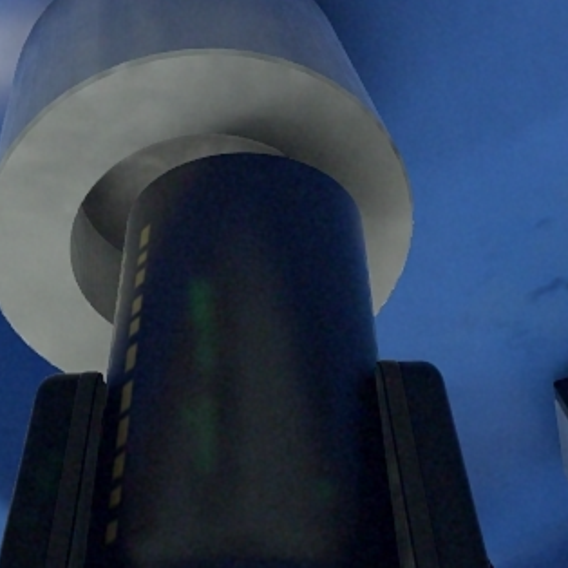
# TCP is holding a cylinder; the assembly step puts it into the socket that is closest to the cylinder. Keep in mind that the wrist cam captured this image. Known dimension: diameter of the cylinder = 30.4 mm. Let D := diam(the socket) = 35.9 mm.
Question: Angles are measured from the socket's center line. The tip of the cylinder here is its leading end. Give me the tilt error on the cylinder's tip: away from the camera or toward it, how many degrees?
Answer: Toward the camera, 13°
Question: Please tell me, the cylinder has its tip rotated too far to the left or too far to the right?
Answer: Too far to the right.
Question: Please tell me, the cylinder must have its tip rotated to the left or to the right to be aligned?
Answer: To the left.
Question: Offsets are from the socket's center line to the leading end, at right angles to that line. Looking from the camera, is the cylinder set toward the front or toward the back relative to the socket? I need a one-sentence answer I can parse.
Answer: It is set toward the front.
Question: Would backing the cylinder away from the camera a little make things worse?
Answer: No
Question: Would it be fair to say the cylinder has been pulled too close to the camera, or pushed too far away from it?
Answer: pulled
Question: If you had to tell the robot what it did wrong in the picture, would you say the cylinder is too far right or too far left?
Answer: I'd say it's too far right.
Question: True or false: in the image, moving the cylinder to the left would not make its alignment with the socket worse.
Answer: True
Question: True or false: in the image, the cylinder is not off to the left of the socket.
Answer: True
